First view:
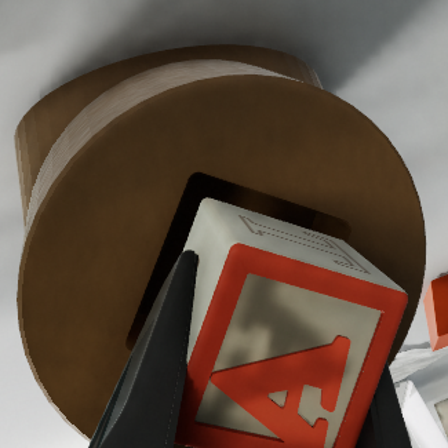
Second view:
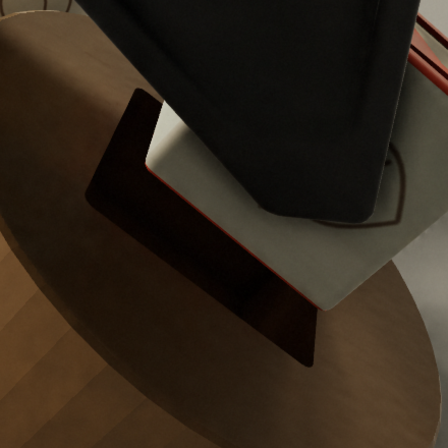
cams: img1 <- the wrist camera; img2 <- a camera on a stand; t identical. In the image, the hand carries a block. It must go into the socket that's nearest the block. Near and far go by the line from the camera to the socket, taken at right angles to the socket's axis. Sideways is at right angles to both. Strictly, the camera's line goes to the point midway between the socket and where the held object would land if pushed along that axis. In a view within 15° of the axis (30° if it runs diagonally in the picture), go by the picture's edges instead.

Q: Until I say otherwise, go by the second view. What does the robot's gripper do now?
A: Tilt the block's back end 5° closer to the camera, pivoting on its leading end. Then slide it straight in.
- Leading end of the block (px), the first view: (249, 292)
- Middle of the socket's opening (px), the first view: (244, 283)
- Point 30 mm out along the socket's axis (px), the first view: (293, 359)
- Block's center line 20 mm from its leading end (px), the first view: (275, 336)
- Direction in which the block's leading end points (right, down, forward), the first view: [-0.29, -0.10, 0.95]
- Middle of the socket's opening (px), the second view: (216, 215)
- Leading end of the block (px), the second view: (239, 191)
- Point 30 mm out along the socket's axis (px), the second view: (374, 57)
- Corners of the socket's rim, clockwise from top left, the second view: (136, 83), (323, 227), (314, 373), (82, 199)
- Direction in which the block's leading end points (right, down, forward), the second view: [-0.59, 0.64, 0.49]
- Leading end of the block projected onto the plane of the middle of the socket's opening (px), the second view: (216, 214)
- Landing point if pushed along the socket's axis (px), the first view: (242, 283)

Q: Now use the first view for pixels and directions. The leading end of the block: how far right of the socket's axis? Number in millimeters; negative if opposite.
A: 0
